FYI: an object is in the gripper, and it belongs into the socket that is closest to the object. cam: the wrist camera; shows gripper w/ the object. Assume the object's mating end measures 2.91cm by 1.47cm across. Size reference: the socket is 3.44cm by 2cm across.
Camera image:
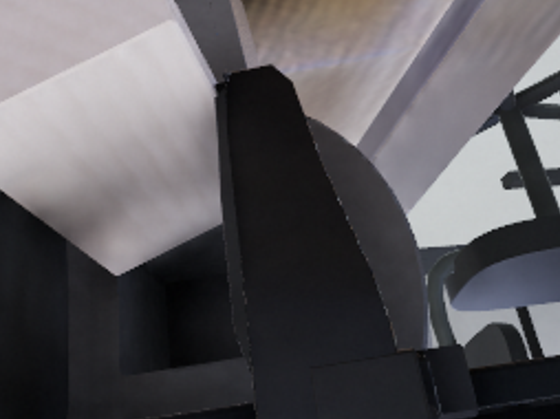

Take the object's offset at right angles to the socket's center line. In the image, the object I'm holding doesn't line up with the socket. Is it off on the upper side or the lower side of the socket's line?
upper
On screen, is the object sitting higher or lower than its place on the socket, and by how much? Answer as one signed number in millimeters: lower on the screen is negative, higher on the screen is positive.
+14.3 mm
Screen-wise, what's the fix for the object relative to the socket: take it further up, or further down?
Take it further down on the screen.
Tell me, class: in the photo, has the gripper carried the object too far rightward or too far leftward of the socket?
It has carried it too far leftward.
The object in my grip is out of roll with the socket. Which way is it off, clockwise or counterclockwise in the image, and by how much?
Counterclockwise, by 16°.
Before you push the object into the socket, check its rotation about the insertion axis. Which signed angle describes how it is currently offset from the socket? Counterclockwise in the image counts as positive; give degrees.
+16°
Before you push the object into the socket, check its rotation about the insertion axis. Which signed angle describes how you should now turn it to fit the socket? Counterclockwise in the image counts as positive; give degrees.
-16°
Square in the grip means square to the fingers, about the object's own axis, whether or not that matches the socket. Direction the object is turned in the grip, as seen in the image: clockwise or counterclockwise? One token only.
counterclockwise
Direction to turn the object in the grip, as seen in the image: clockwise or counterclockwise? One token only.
clockwise
